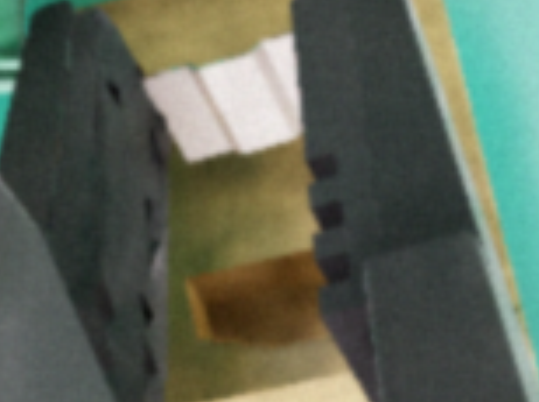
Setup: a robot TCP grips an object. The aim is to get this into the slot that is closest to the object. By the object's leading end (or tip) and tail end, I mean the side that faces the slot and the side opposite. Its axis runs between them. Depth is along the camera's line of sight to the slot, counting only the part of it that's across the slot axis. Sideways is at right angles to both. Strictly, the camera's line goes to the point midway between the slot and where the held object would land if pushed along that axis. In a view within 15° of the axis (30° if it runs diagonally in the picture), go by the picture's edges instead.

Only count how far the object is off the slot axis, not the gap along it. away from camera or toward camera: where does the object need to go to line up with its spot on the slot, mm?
toward camera, 8.6 mm

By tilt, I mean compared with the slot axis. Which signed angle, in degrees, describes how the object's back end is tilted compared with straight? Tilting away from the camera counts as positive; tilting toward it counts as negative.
+14°
